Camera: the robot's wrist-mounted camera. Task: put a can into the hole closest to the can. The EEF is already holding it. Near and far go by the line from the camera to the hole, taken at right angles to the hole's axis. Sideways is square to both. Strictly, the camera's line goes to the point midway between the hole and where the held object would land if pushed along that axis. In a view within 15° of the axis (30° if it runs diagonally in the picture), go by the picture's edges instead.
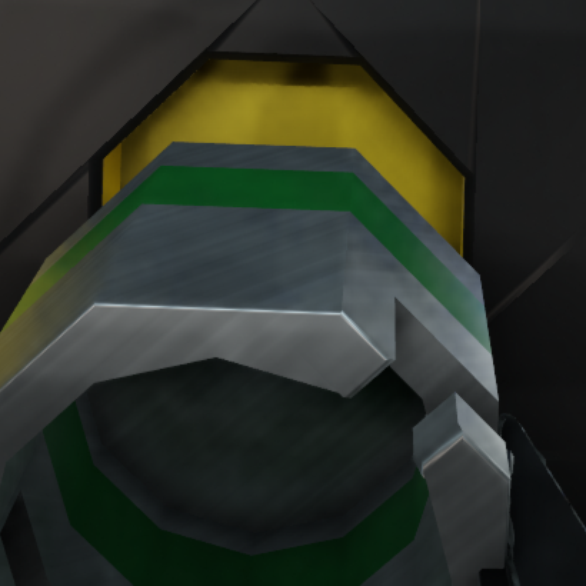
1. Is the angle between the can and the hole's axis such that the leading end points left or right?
Left
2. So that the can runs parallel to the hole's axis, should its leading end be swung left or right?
Right
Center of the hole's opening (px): [275, 248]
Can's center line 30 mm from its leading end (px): [214, 581]
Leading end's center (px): [260, 349]
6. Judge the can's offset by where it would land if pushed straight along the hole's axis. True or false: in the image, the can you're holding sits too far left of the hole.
False
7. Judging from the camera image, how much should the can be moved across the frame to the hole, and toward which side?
2.3 mm toward the left
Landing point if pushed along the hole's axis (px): [292, 259]
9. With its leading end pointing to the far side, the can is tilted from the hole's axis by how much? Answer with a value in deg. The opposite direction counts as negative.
-6
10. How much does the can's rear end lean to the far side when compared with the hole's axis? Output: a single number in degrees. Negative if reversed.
6
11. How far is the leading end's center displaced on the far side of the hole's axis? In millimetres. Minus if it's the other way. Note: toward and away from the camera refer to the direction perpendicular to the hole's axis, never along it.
0.5
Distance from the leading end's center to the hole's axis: 2.4 mm
